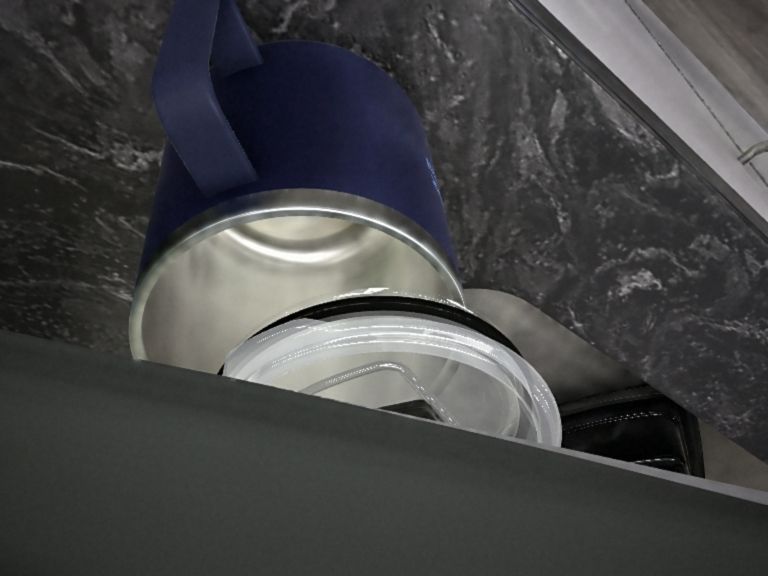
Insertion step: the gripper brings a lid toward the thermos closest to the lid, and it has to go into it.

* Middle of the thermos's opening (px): (302, 345)
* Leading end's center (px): (370, 400)
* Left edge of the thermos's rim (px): (141, 355)
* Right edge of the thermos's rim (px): (459, 335)
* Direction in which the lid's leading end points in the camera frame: [-0.08, -0.65, 0.76]
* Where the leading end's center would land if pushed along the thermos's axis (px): (366, 358)
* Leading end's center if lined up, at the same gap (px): (303, 387)
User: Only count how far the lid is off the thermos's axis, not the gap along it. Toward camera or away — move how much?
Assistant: 6.6 mm toward the camera.
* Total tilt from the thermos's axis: 0.5°
